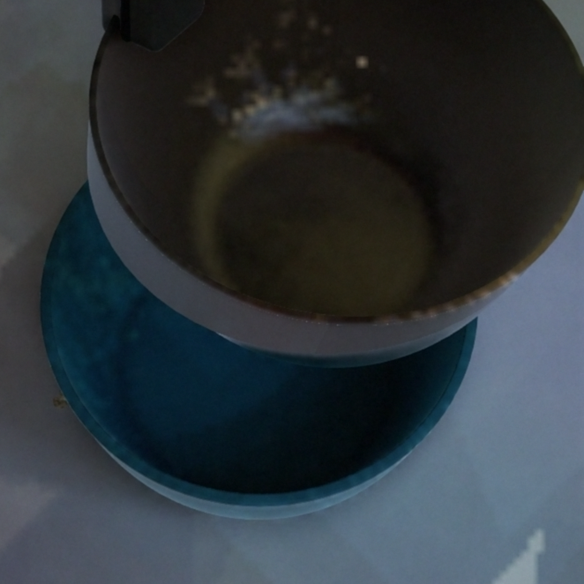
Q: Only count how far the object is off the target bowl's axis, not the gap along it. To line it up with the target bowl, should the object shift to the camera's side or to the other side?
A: the camera's side
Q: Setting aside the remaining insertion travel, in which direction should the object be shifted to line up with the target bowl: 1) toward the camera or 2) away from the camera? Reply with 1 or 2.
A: 1
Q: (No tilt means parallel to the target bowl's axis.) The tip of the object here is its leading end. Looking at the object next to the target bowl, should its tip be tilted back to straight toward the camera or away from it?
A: Its tip should be tilted back away from the camera.
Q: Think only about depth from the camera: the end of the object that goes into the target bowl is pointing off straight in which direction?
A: Toward the camera
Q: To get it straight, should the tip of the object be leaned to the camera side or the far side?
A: Lean it 6° to the far side.
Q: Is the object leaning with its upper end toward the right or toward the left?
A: Its upper end is leaning toward the right.
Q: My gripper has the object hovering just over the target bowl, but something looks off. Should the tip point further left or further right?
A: Further right.
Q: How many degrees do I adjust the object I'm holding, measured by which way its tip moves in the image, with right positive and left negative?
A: 2°
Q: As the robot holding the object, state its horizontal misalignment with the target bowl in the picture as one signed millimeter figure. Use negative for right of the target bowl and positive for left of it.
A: -15.2 mm
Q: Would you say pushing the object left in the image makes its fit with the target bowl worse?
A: No
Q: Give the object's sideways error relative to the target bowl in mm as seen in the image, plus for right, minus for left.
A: +15.2 mm
